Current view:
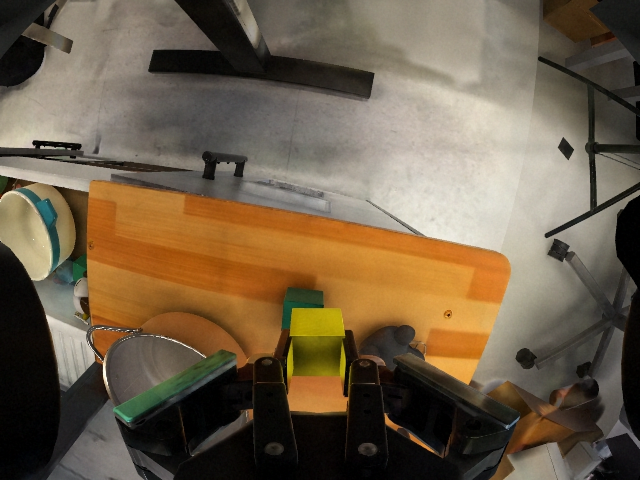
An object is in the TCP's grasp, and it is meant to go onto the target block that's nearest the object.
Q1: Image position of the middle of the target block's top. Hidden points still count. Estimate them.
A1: (301, 320)

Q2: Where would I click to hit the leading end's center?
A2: (316, 327)

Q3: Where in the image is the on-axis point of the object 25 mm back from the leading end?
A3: (316, 352)

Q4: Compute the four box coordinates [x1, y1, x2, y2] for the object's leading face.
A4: [292, 307, 340, 346]

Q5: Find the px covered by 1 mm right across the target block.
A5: 1.4

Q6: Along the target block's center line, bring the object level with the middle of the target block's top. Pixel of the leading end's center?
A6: (316, 304)

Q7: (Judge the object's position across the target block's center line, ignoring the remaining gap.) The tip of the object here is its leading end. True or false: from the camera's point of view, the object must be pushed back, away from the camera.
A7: True

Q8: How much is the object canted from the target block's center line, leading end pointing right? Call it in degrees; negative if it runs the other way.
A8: -2

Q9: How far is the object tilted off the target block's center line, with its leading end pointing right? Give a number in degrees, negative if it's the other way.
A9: -2

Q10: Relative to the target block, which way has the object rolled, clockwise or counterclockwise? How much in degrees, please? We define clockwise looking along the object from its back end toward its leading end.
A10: counterclockwise, 5°

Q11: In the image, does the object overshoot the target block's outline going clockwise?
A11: No.

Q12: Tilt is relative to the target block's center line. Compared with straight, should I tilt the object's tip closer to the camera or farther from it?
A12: Farther from the camera.

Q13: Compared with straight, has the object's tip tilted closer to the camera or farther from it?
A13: Closer to the camera.

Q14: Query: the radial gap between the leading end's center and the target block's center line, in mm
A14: 17.2 mm
